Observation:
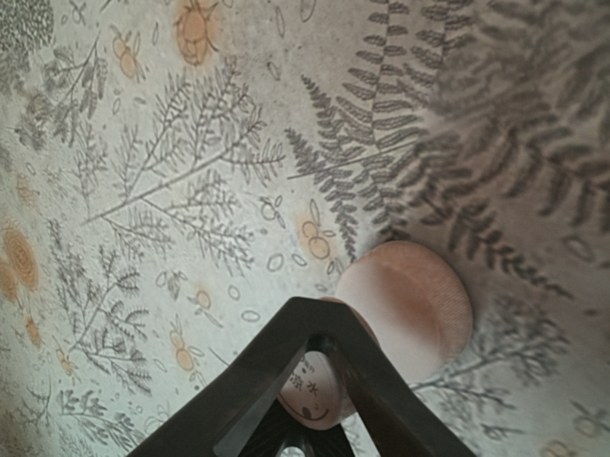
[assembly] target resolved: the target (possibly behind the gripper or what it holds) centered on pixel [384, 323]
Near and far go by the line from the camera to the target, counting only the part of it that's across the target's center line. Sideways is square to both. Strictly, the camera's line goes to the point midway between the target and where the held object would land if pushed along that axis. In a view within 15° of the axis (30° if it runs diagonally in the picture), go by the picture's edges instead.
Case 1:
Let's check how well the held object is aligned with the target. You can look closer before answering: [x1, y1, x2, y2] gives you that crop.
[270, 167, 560, 457]
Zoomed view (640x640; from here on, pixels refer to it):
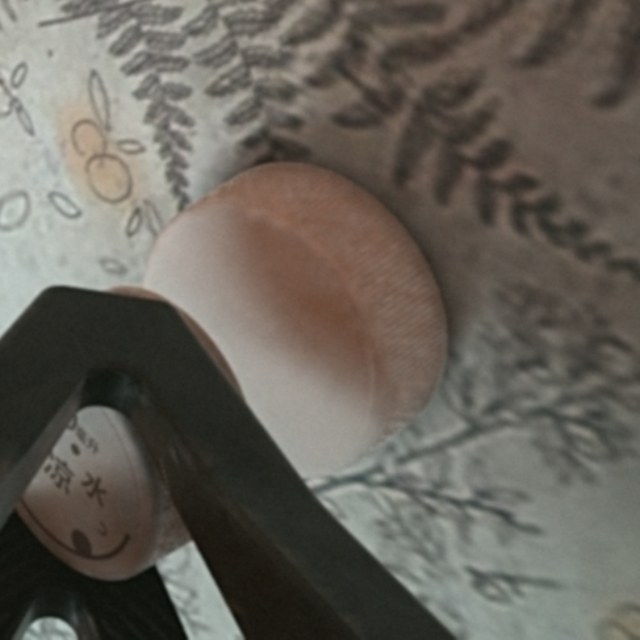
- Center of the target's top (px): (252, 345)
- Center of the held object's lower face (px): (159, 405)
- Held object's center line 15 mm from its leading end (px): (62, 461)
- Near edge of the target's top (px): (344, 282)
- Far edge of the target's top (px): (172, 398)
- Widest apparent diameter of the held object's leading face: 261 px
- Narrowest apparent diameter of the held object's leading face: 153 px
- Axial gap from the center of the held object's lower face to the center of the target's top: 23.5 mm
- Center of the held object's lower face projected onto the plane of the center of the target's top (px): (282, 323)
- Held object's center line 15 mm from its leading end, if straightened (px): (69, 466)
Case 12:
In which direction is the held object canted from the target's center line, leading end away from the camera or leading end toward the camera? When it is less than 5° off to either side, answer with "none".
none
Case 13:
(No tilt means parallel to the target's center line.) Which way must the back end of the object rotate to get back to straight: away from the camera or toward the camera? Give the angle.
Toward the camera, 2°
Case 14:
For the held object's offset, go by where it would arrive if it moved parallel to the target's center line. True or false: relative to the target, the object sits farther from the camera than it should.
False
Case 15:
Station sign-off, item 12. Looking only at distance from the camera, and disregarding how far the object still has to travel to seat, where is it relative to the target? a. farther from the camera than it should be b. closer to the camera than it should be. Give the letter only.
b
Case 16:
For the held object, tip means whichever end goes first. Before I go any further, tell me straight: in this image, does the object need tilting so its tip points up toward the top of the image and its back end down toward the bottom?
Yes
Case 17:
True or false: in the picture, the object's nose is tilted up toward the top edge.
False
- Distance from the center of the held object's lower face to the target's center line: 6.7 mm
